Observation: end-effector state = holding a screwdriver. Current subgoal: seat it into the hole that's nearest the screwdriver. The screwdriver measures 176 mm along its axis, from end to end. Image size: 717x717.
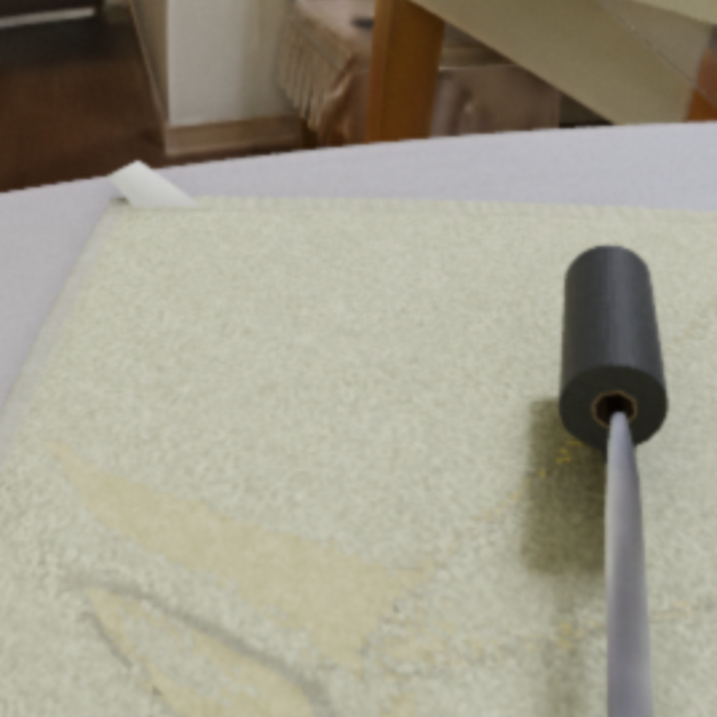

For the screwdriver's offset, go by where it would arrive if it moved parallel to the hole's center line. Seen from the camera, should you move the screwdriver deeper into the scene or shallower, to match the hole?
Deeper

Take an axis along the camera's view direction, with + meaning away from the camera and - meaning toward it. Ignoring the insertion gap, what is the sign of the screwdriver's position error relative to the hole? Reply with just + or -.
-

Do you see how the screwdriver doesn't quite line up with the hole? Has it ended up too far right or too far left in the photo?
It's ended up too far right.

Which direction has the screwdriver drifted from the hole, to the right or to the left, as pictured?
It has drifted to the right.

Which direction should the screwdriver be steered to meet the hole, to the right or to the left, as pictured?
It should be steered to the left.
